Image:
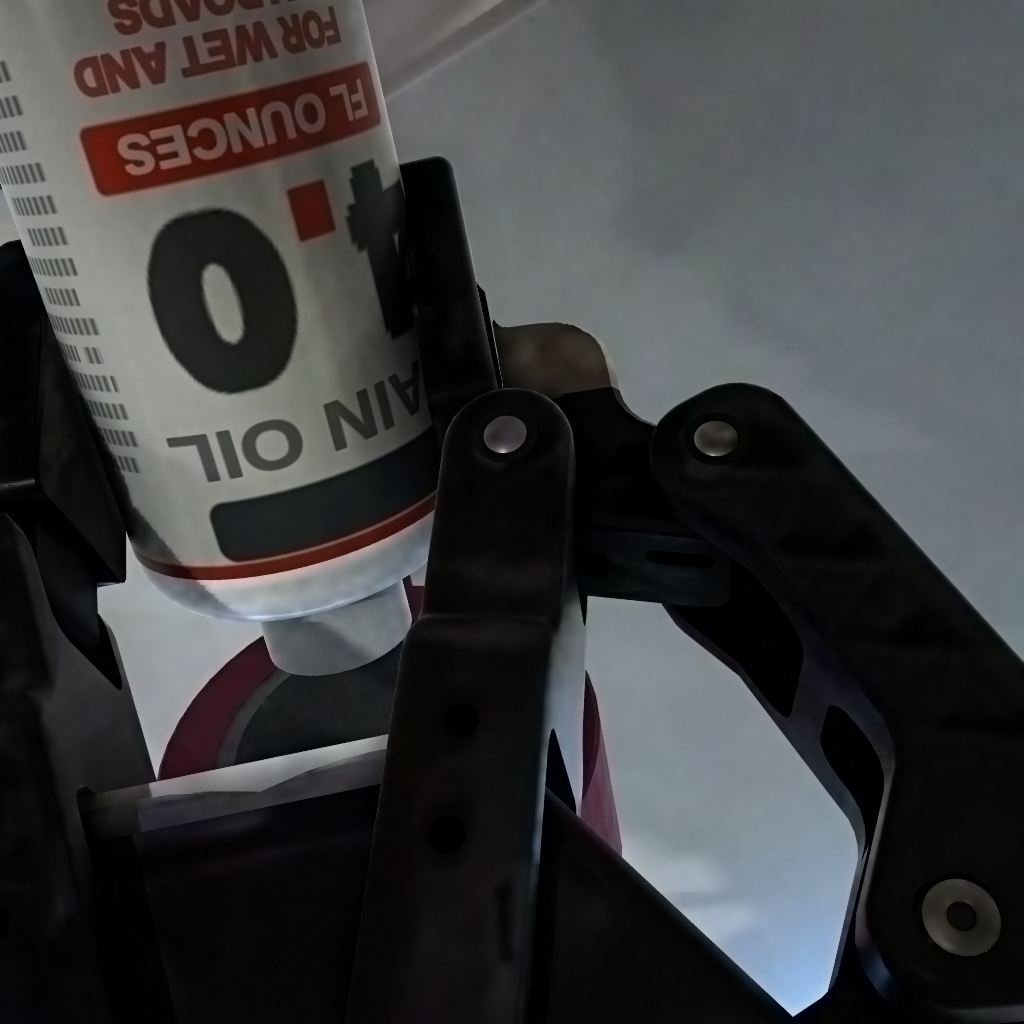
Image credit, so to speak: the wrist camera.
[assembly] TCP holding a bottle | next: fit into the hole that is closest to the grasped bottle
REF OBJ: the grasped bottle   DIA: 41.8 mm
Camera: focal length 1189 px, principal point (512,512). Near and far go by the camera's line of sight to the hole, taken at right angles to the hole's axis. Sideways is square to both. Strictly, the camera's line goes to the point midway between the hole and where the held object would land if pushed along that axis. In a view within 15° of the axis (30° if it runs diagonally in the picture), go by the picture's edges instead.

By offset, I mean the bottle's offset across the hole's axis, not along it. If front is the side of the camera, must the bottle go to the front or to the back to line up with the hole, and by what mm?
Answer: To the back, 4.6 mm.
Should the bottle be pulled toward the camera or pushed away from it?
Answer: pushed
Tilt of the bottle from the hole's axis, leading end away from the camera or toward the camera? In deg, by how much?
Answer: 15° toward
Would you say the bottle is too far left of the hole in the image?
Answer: No
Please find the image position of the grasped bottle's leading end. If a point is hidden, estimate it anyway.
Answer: (341,636)
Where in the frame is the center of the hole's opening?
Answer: (374,740)
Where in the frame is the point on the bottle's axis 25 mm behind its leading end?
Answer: (291,462)
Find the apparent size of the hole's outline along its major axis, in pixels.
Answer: 294
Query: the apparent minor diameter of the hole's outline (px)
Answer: 216
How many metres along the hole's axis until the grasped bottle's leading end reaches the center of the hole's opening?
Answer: 0.0261 m
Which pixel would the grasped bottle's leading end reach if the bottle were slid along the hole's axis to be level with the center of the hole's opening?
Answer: (386,761)
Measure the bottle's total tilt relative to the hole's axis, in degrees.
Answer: 15
